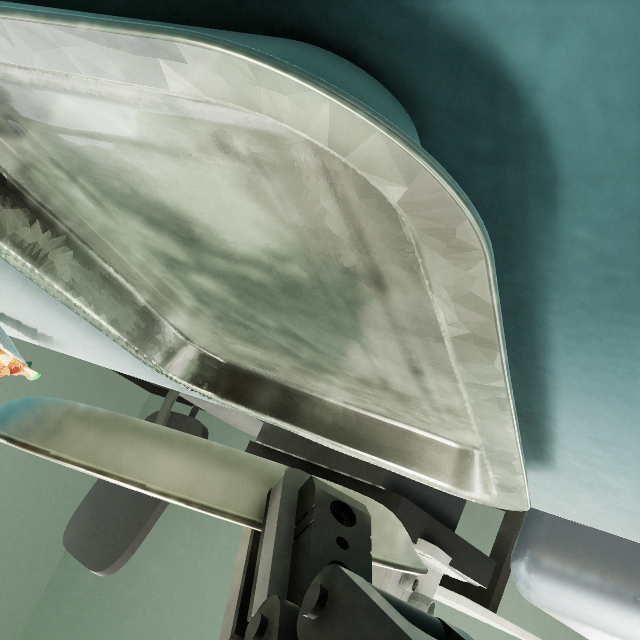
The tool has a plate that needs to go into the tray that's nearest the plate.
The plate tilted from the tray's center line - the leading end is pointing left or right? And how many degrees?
Left, 8 degrees

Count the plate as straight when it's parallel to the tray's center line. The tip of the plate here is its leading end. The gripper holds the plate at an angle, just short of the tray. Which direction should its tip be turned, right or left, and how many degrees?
Right, 8 degrees

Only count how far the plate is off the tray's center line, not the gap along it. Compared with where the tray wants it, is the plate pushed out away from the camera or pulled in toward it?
Pushed out

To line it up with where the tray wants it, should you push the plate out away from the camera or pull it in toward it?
Pull in

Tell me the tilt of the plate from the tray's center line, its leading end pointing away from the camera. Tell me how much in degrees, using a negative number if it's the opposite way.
-2

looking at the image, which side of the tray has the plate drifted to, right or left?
right

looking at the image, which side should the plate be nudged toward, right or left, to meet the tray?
left

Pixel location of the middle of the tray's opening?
(221, 332)

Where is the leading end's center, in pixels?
(217, 447)

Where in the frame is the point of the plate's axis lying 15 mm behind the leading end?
(200, 496)

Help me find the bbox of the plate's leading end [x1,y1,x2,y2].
[47, 391, 381, 499]

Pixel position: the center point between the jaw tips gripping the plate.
(304, 531)

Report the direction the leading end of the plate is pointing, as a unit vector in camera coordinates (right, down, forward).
[0.29, -0.93, 0.24]

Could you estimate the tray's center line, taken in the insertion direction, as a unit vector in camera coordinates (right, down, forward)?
[0.41, -0.86, 0.29]

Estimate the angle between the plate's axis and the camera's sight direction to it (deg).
88 degrees

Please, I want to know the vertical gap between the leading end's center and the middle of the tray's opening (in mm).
30.6 mm

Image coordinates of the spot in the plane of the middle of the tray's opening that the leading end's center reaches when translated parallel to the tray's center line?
(262, 358)

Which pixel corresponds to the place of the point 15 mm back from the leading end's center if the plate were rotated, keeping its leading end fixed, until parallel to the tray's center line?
(194, 494)

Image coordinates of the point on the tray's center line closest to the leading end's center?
(173, 424)
